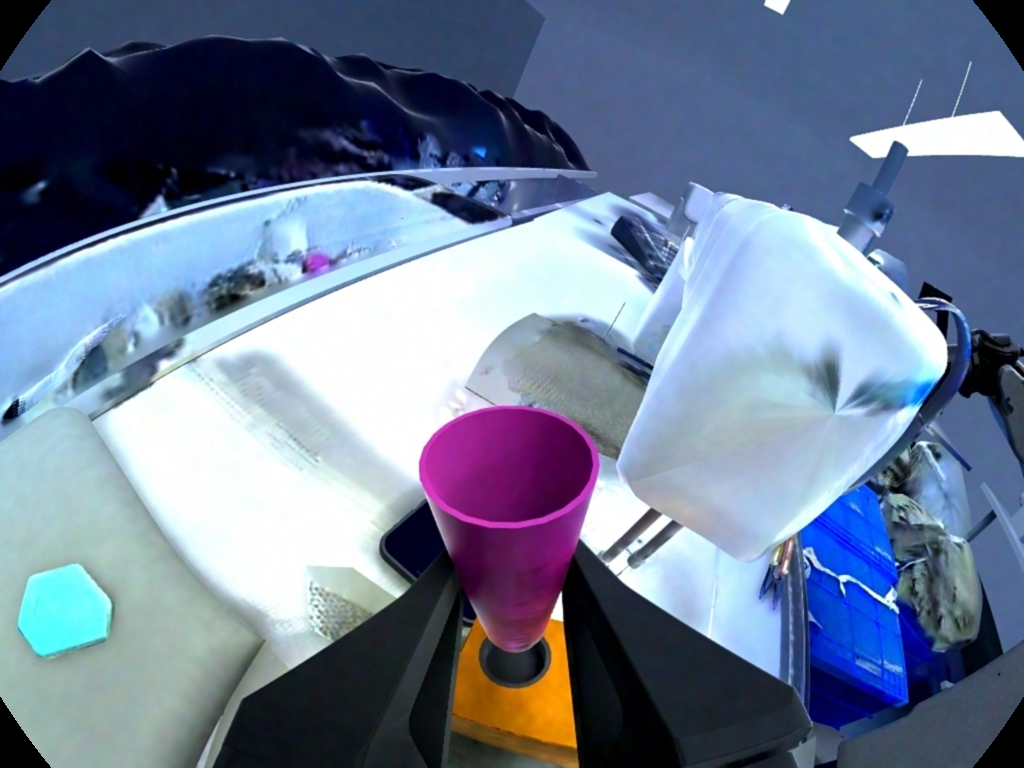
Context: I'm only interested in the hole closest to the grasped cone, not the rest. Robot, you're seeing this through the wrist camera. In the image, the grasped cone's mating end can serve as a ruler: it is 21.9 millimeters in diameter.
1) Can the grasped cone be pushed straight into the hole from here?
Yes. It's lined up and straight, so push it straight in.
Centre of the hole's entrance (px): x=515, y=655
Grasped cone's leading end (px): x=515, y=631
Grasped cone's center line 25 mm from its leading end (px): x=514, y=599
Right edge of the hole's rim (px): x=546, y=656
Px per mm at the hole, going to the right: 2.5
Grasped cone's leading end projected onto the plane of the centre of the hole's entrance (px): x=514, y=656
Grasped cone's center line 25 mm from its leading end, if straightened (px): x=516, y=600
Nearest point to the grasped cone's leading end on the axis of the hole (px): x=515, y=630
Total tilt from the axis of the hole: 1°
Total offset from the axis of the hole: 0.5 mm
